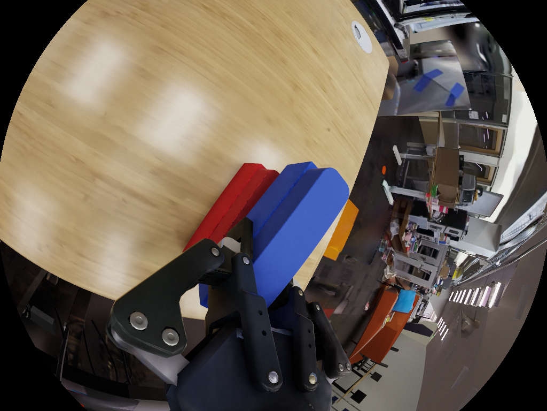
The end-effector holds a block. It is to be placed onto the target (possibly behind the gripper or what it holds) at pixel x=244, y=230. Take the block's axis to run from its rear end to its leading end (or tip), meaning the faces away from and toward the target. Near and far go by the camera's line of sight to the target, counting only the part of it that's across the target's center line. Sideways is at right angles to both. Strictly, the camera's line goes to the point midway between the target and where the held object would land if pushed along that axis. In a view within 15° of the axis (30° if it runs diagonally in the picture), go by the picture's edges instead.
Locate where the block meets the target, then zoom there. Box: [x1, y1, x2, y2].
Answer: [130, 90, 330, 290]
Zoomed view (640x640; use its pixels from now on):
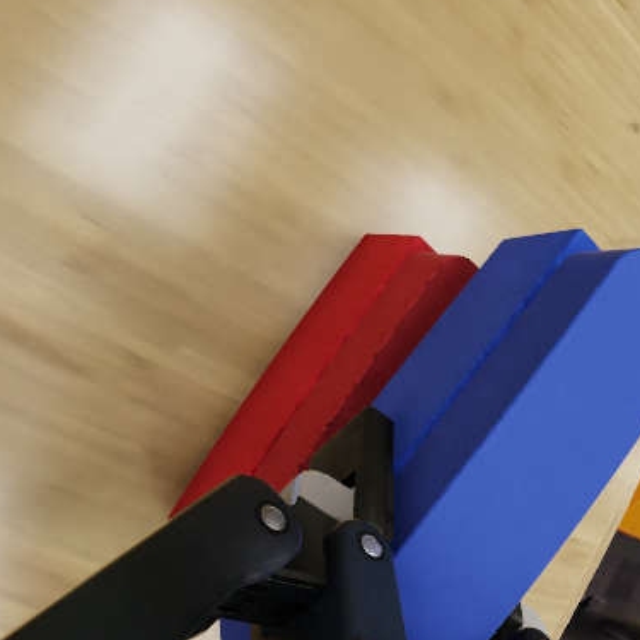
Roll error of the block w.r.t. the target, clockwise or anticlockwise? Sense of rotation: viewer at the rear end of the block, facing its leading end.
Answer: Clockwise
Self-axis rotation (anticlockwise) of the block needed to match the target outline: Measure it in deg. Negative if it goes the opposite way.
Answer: 2
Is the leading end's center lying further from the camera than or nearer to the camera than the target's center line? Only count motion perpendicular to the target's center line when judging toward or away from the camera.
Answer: Further
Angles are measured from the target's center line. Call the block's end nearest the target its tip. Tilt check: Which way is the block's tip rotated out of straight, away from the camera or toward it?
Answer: The tip is rotated 13° away from the camera.
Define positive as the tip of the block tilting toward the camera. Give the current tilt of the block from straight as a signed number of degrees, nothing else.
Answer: -13
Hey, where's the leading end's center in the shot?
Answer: [401, 455]
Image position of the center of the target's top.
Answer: [365, 448]
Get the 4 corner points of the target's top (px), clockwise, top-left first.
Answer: [455, 242], [512, 302], [286, 638], [206, 605]
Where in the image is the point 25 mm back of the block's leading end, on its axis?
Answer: [433, 483]
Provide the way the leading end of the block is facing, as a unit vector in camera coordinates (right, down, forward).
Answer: [-0.38, -0.12, 0.92]
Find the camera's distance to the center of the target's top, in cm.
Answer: 17.2 cm
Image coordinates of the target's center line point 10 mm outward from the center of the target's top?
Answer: [381, 459]
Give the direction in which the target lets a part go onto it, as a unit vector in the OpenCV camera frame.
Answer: [-0.57, -0.21, 0.80]
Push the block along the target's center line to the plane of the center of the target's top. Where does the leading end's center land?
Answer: [379, 441]
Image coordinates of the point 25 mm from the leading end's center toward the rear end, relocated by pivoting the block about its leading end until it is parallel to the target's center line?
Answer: [454, 489]
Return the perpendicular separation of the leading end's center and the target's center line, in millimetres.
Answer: 4.8
